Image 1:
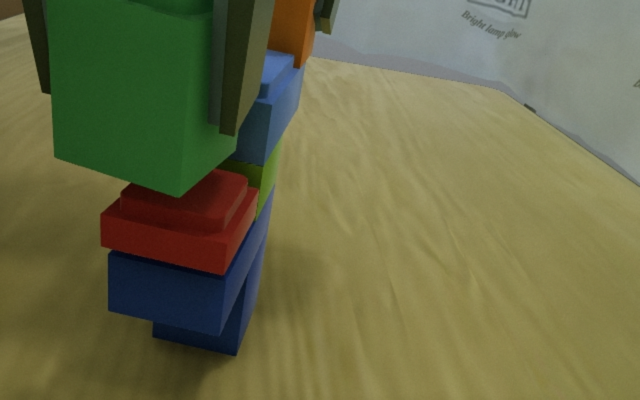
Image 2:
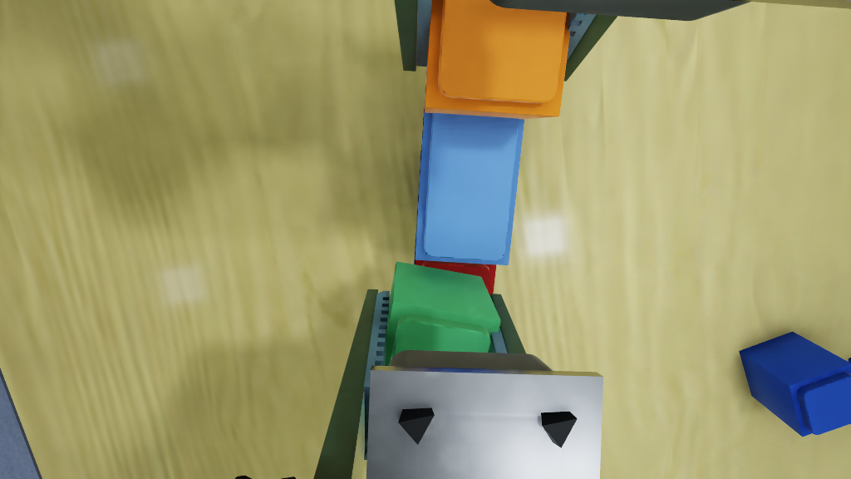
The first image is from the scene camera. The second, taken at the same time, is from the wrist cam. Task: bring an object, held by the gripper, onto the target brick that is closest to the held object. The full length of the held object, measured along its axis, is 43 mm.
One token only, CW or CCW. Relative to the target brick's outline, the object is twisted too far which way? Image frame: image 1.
CW
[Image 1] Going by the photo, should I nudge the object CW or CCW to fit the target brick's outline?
Nudge it 7° CCW.
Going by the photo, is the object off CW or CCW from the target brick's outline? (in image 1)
It's off 7° CW.
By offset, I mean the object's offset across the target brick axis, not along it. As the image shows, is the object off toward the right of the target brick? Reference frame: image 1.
No
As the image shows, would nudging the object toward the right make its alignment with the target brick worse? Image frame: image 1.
No
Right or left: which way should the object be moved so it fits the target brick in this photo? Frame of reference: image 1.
right
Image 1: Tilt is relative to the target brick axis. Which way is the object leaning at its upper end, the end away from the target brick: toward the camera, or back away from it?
Toward the camera
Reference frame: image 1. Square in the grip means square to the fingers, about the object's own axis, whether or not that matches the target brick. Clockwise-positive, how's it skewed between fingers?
+9°
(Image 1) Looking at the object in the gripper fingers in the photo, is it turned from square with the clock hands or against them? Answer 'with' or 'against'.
with
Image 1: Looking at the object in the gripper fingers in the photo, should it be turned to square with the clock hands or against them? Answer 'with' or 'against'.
against
